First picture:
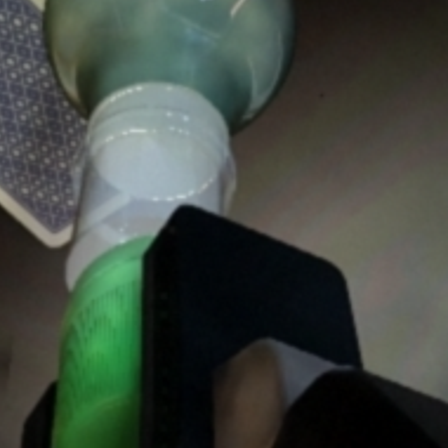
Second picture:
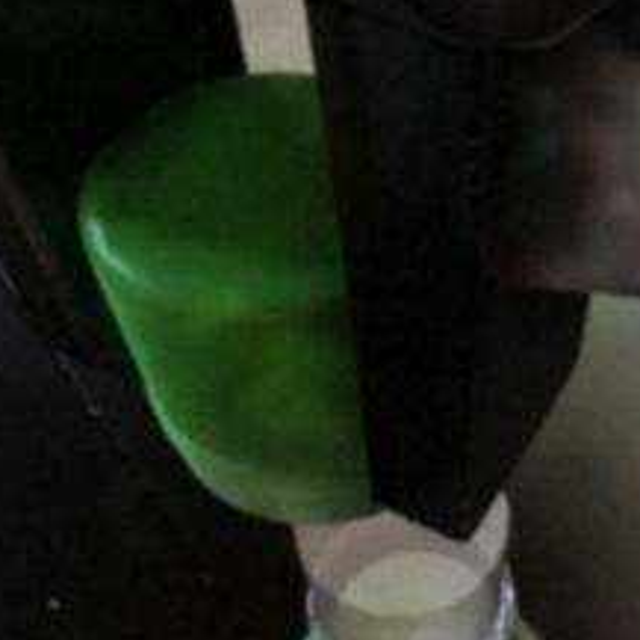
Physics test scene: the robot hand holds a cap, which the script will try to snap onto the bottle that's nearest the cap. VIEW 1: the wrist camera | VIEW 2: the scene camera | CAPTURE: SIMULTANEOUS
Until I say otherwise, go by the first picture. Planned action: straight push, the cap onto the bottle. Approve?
Not yet. Swing the cap's tail end 3 deg to the left, pivoting on its leading end. Shift the cap 4 mm to the left and 6 mm away from the viewer. Then push it straight on.
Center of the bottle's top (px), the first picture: [143, 278]
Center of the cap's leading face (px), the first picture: [172, 312]
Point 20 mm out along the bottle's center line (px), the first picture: [130, 394]
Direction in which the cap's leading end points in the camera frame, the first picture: [-0.05, -0.52, 0.85]
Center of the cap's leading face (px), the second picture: [327, 402]
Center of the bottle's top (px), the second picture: [403, 516]
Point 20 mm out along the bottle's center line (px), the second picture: [390, 394]
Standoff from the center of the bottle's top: 13 mm
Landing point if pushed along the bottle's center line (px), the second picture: [344, 476]
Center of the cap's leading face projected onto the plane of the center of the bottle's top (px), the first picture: [177, 244]
